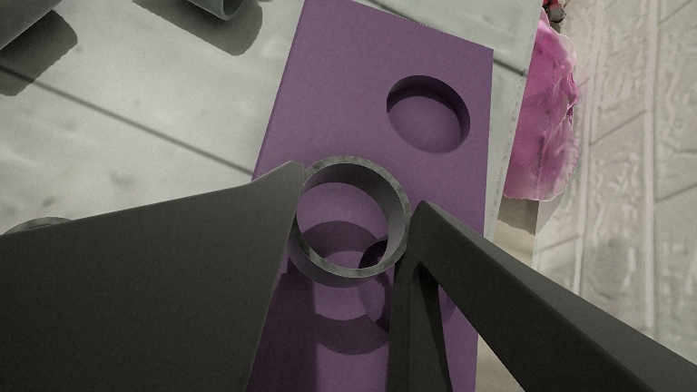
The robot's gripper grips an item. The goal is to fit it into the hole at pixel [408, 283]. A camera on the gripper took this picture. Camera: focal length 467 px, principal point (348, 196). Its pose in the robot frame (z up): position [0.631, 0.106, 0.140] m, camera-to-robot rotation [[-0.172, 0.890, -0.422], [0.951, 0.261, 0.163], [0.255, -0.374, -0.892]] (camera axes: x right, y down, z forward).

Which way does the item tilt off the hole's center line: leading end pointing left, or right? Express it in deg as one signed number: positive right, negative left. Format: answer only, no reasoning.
0

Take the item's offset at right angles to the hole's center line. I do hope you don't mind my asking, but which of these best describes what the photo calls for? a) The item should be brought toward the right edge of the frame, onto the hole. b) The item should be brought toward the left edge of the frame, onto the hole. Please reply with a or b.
a

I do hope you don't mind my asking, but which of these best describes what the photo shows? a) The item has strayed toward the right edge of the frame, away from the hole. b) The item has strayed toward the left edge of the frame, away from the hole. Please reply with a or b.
b

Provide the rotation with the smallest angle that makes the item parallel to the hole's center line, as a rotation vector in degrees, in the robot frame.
[0, 0, 0]

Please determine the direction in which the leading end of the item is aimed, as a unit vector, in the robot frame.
[-0.01, 0.00, -1.00]

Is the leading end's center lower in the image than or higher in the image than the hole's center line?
Higher

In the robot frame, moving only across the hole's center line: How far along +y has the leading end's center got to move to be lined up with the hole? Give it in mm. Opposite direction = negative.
22.7

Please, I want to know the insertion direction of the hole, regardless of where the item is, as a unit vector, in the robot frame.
[0.00, 0.00, -1.00]
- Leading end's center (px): (339, 229)
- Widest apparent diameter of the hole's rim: 110 px
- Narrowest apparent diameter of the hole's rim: 97 px
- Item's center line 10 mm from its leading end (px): (351, 215)
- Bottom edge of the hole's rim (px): (411, 339)
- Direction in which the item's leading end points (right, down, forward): [-0.25, 0.37, 0.89]

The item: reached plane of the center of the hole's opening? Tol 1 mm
No
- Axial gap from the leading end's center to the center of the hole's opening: 12.5 mm
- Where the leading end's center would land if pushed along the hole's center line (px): (328, 244)
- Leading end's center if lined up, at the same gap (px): (428, 272)
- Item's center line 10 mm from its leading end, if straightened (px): (351, 214)
